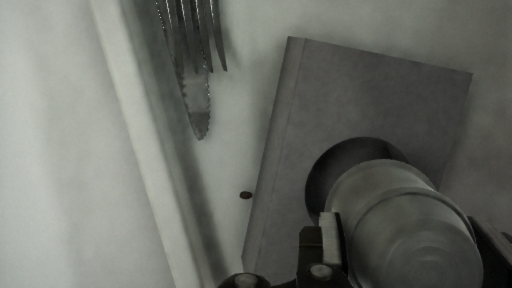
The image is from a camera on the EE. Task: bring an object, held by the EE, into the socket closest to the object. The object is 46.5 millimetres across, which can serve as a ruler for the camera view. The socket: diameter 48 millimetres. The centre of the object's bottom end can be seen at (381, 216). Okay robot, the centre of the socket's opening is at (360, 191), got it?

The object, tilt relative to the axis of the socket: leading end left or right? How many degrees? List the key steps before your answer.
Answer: Leading end at (381, 216)
50 mm back along its center line: (410, 252)
If it were straight, that would be at (440, 279)
The difference has a component of 30.1 px left
At about 3.2 px/mm, that's 30.1 / 3.2 = 9.4 mm
Its back end leans asin(9.4 / 50) = 11° that way, so its leading end points right
Final answer: Right, 11 deg

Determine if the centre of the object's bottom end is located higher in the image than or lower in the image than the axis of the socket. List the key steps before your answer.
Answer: Leading end at (381, 216), socket at (360, 191)
Gap along the axis ≈ 13.6 mm
Pushed straight in, it lands at (370, 204)
Its miss has a component of 12.7 px toward the bottom of the picture
Scale that way ≈ 2.21 px/mm
Offset = 12.7 / 2.21 = 5.7 mm
Final answer: Lower

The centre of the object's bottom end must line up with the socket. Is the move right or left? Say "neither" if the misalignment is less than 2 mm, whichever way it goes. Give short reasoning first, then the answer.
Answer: Leading end at (381, 216), socket at (360, 191)
Gap along the axis ≈ 13.6 mm
Pushed straight in, it lands at (370, 204)
Its miss has a component of 11.3 px right
Scale that way ≈ 2.28 px/mm
Offset = 11.3 / 2.28 = 5.0 mm
Final answer: Left

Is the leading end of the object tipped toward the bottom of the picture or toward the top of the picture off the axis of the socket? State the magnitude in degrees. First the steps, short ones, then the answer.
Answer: Leading end at (381, 216)
50 mm back along its center line: (410, 252)
If it were straight, that would be at (440, 279)
The difference has a component of 25.1 px toward the top of the picture
At about 3.05 px/mm, that's 25.1 / 3.05 = 8.2 mm
Its back end leans asin(8.2 / 50) = 9° that way, so its leading end points toward the bottom of the picture
Final answer: Down, 9 deg

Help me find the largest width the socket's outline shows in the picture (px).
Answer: 113 px

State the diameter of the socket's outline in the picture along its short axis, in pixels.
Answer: 103 px

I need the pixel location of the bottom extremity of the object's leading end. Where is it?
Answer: (380, 272)

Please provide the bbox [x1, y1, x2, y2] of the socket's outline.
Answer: [304, 136, 414, 243]

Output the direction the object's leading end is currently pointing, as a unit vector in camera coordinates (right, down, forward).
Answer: [0.09, -0.07, 0.99]

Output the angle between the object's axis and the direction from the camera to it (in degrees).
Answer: 16 deg

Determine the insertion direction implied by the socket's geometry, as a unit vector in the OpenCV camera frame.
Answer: [-0.10, -0.24, 0.97]
